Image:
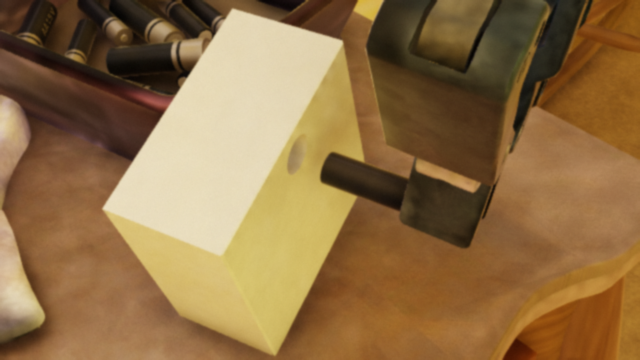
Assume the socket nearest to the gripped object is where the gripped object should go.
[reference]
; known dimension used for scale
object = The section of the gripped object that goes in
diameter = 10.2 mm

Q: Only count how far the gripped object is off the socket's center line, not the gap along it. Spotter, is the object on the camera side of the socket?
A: No
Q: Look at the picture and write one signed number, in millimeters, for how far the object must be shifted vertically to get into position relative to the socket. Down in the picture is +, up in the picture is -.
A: -1 mm
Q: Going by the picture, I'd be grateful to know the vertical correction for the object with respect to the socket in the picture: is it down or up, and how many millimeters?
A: Up, 1 mm
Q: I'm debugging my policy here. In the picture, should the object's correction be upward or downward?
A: Upward
